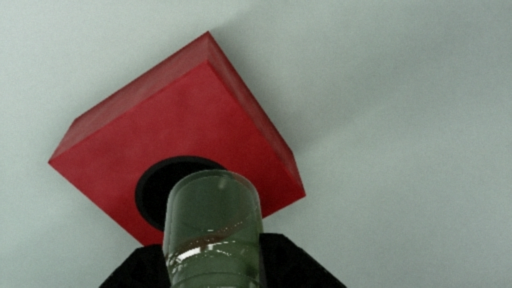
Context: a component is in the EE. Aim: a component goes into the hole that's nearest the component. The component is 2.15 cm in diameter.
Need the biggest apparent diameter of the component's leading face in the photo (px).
91 px
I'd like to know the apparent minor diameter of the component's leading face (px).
63 px
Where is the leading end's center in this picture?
(214, 201)
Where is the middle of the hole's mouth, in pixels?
(188, 199)
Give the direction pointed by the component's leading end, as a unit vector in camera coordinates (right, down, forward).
[-0.10, -0.62, 0.78]
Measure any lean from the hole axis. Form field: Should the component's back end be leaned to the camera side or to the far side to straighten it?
The back end should be leaned 7° to the camera side.
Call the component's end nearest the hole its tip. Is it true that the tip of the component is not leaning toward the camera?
No
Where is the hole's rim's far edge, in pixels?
(187, 232)
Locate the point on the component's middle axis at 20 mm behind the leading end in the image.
(215, 275)
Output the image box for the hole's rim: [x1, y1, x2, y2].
[141, 161, 233, 232]
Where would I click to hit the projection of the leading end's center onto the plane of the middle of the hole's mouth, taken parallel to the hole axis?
(214, 191)
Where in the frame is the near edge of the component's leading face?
(216, 167)
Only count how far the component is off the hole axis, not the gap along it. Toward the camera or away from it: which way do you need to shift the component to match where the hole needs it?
Away
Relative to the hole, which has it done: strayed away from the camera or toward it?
toward
